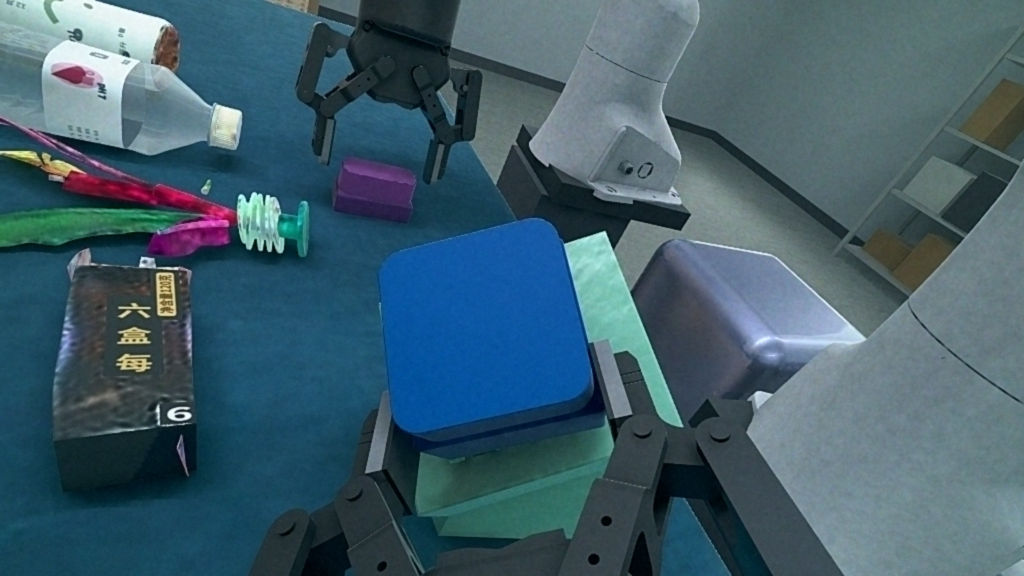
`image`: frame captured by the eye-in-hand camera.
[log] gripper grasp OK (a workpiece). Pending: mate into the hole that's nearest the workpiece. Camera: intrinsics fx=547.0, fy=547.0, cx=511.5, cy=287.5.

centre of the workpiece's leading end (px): (510, 364)
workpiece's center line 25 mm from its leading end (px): (498, 348)
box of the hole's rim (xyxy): [417, 271, 608, 464]
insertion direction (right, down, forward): [0.15, 0.38, 0.91]
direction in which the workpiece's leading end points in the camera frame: [0.17, 0.36, 0.92]
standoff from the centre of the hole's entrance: 6.5 mm
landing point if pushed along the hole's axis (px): (512, 368)
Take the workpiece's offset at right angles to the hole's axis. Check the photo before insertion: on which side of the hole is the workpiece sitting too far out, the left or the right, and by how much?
The right, 2.4 mm
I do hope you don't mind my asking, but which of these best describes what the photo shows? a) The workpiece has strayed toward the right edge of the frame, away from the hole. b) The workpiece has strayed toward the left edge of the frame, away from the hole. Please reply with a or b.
a
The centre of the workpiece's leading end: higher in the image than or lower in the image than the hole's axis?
lower
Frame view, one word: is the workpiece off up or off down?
down
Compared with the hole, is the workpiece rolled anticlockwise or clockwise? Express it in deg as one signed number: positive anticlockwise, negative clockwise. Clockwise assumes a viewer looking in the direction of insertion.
-5
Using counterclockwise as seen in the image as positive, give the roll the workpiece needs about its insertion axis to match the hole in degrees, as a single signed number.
5
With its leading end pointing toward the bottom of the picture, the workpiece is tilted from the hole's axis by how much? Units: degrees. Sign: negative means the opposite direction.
-1
